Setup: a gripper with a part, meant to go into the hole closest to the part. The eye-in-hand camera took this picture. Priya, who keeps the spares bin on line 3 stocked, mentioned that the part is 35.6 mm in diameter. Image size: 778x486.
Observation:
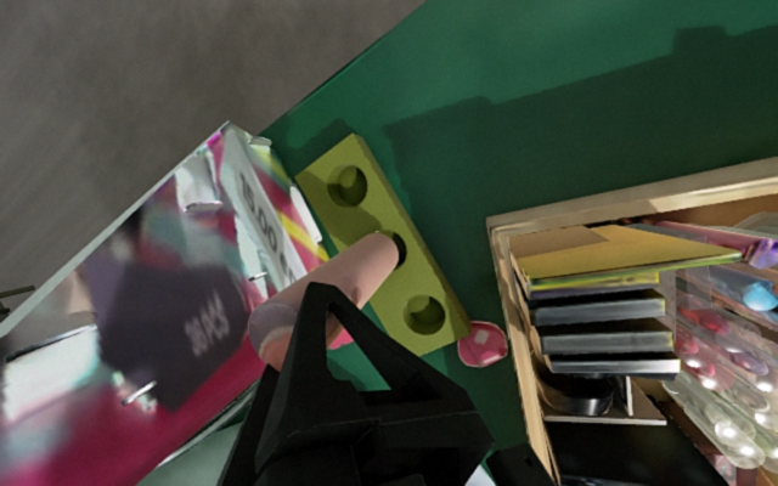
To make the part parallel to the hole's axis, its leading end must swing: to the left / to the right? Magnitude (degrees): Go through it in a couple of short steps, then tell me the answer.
Leading end at (378, 253)
50 mm back along its center line: (353, 275)
If it were straight, that would be at (355, 270)
The difference has a component of 2.2 px to the left
At about 1.41 px/mm, that's 2.2 / 1.41 = 1.6 mm
Its rear end leans asin(1.6 / 50) = 2° that way, so its leading end points to the right
=> 2° left

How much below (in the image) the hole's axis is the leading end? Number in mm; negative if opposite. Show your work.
Leading end at (378, 253), hole at (385, 251)
Gap along the axis ≈ 17.9 mm
Pushed straight in, it lands at (384, 249)
Its miss has a component of 1.7 px toward the top of the picture
Scale that way ≈ 1.11 px/mm
Offset = 1.7 / 1.11 = 1.5 mm
=> -1.5

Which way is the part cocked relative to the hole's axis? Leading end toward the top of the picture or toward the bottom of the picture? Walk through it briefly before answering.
Leading end at (378, 253)
50 mm back along its center line: (353, 275)
If it were straight, that would be at (355, 270)
The difference has a component of 5.5 px toward the bottom of the picture
At about 1.44 px/mm, that's 5.5 / 1.44 = 3.8 mm
Its rear end leans asin(3.8 / 50) = 4° that way, so its leading end points toward the top of the picture
=> Up

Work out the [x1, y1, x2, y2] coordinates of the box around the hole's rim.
[365, 229, 406, 271]

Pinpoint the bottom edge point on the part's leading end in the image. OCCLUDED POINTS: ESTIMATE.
(378, 274)

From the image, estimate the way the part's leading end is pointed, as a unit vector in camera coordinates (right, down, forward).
[0.29, -0.26, 0.92]
